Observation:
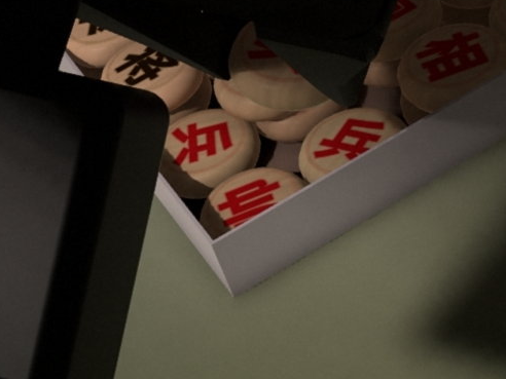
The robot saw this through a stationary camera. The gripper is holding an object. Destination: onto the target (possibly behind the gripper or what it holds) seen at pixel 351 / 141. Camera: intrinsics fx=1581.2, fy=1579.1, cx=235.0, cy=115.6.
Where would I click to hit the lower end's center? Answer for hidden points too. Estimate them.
(293, 73)
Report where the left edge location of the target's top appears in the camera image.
(299, 158)
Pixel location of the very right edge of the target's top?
(403, 123)
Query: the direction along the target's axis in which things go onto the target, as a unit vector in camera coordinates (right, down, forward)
[0.28, 0.73, 0.62]
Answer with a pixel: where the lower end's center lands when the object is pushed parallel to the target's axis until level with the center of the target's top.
(332, 185)
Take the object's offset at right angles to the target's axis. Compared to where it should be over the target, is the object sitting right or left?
left
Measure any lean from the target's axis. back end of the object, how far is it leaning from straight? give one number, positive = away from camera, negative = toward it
-6.5°
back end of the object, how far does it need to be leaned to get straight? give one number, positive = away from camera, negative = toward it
+6.5°
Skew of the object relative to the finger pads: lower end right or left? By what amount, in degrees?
Unclear from this view: probably between 25.0° left and 27.0° right. I'd look again from closer, or from another side.
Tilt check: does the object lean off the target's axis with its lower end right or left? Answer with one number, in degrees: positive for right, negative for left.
-10.7
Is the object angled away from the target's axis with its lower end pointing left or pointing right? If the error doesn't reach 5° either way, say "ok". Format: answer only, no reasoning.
Left
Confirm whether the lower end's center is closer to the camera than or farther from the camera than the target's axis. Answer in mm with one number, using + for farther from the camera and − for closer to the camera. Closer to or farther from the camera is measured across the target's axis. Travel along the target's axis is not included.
-12.2
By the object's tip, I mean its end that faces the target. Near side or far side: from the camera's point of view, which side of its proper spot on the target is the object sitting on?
Near side
